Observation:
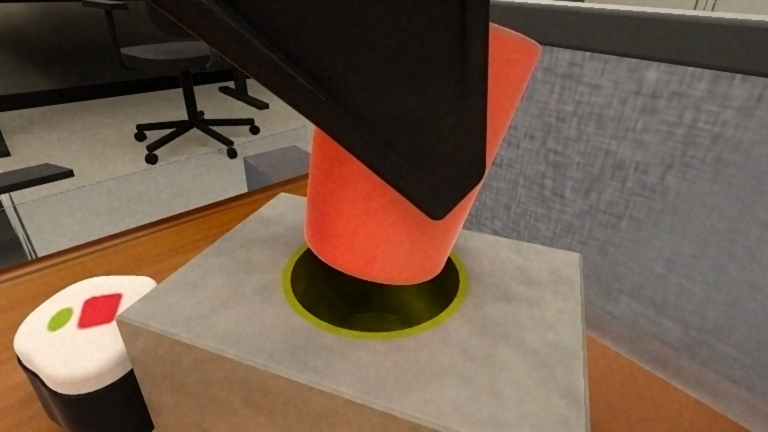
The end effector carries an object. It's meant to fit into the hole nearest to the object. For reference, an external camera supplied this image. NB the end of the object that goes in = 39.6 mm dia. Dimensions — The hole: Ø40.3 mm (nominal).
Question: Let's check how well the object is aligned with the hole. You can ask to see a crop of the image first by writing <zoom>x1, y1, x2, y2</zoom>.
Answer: <zoom>200, 60, 550, 410</zoom>
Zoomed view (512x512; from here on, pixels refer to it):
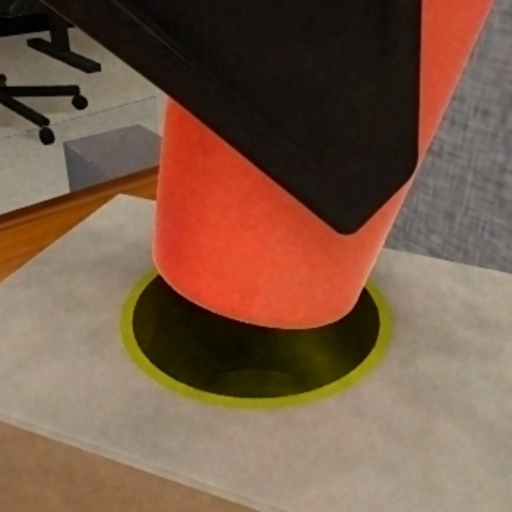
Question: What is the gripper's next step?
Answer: Tilt the object's back end 12° left and 10° toward the camera, pivoting on its leading end. Shift the object 0.6 mm right and 1.6 mm toward the camera. Then guide it straight in.
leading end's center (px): [252, 282]
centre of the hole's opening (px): [255, 309]
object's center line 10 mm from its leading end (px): [267, 226]
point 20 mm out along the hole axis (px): [258, 199]
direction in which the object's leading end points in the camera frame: [-0.24, 0.92, 0.31]
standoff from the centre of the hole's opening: 4.0 mm
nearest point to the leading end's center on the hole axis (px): [256, 288]
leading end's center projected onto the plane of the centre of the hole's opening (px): [252, 303]
